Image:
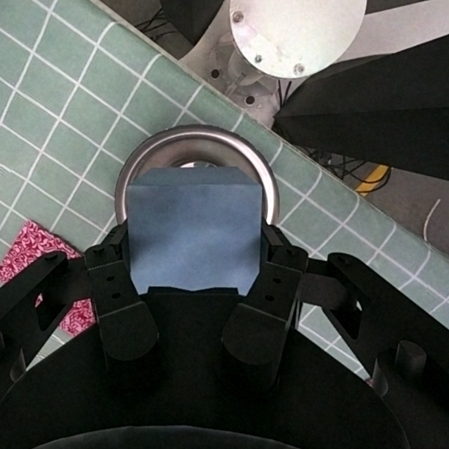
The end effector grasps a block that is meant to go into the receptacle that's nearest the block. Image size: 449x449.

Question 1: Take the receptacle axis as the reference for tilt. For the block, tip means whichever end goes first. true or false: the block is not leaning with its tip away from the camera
false

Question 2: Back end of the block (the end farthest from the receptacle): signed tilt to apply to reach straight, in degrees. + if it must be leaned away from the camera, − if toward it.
2.9°
